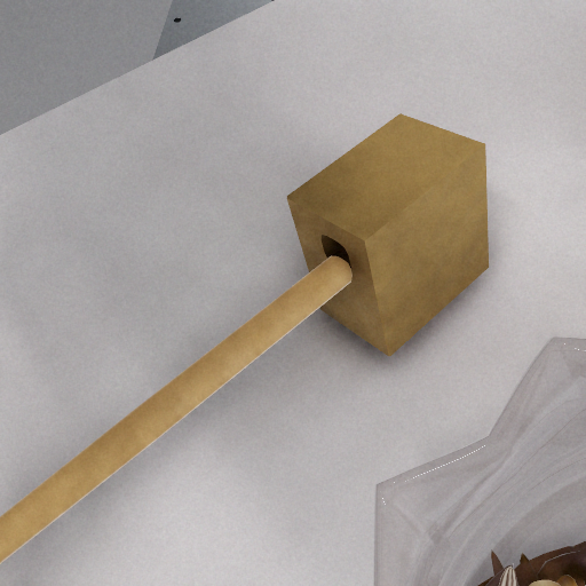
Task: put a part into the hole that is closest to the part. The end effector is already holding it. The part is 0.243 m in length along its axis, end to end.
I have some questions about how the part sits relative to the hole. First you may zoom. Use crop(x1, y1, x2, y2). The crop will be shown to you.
crop(270, 220, 430, 380)
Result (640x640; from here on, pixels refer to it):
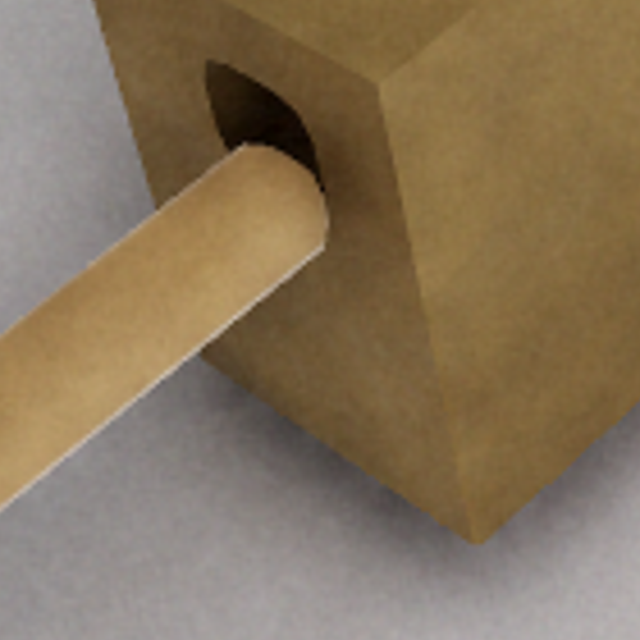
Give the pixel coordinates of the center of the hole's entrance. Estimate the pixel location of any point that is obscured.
[263, 136]
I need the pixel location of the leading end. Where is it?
[294, 187]
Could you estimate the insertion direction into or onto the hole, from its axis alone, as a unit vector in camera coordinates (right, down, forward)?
[0.74, -0.59, 0.33]
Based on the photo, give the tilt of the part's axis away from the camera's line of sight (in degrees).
65 degrees
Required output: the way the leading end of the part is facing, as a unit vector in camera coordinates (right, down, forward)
[0.74, -0.58, 0.34]
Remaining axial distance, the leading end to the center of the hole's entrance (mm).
2 mm
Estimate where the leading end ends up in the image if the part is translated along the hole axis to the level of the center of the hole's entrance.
[318, 167]
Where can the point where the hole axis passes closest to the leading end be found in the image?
[239, 155]
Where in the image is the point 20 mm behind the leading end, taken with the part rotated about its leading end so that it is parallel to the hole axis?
[55, 381]
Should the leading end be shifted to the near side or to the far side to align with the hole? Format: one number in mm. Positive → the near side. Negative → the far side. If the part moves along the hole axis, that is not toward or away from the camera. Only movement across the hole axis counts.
-3
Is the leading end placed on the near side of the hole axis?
yes
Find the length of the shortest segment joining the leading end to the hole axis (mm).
5 mm
